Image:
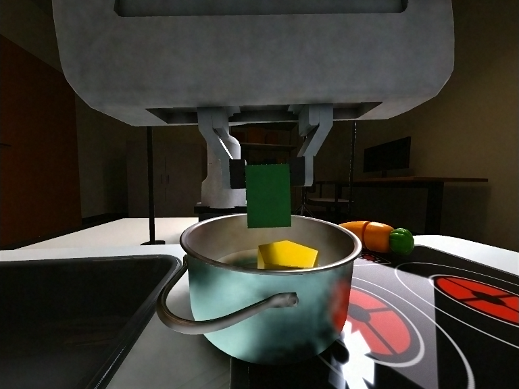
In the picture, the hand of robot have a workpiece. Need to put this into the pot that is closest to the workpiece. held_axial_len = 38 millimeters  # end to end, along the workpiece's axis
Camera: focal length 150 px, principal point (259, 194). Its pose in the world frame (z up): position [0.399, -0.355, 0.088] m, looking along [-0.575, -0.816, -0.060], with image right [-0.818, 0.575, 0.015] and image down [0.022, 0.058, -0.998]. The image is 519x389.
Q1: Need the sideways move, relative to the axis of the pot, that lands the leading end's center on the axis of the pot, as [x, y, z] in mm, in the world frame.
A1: [-5.1, -5.4, 0.0]
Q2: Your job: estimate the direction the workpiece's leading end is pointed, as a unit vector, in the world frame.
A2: [-0.03, 0.05, -1.00]
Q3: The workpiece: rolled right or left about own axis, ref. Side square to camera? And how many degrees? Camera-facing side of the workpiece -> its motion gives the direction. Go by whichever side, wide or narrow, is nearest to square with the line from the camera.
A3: 4° right
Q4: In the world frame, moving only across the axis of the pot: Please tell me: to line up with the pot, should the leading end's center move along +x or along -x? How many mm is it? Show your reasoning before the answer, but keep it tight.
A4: Move right ≈ 0.7 mm, along [-0.78, 0.62, 0.00]
Move farther from the camera ≈ 7.4 mm, along [-0.62, -0.78, 0.00]
x: 0.7 × -0.78 + 7.4 × -0.62 = -5.1 mm
Answer: 5.1 mm -x
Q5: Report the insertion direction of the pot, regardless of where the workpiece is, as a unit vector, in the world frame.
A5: [0.00, 0.00, -1.00]
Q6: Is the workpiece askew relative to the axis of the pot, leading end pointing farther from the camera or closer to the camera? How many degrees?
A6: 1° closer
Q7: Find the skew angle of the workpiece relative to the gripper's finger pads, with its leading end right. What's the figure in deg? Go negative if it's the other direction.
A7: 0
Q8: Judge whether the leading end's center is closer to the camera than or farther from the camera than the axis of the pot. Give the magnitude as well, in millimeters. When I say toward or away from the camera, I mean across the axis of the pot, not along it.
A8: Unclear from this view: somewhere between 9.0 mm closer and 3.0 mm farther. I'd look again from closer, or from another side.
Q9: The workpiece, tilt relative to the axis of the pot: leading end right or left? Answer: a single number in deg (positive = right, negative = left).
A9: 3
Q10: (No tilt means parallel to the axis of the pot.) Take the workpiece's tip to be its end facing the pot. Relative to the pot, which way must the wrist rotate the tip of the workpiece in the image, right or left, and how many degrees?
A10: Left, 3 degrees
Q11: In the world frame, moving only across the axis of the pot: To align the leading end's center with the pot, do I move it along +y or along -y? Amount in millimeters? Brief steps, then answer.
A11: Move right ≈ 0.7 mm, along [-0.78, 0.62, 0.00]
Move farther from the camera ≈ 7.4 mm, along [-0.62, -0.78, 0.00]
y: 0.7 × 0.62 + 7.4 × -0.78 = -5.3 mm
Answer: 5.3 mm -y
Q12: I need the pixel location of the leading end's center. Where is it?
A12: (267, 221)
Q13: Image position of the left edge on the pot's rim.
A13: (195, 225)
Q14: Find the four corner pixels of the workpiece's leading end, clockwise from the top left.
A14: (250, 217), (281, 215), (291, 226), (247, 228)
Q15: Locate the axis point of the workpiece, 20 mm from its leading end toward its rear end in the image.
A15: (266, 193)
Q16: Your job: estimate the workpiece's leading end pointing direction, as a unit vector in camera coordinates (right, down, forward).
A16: [0.04, 1.00, 0.03]
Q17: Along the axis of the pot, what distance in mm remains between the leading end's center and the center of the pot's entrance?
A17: 6.6 mm
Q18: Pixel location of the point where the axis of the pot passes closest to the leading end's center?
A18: (268, 218)
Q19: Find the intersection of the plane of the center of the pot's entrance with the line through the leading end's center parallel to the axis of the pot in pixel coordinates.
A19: (267, 230)
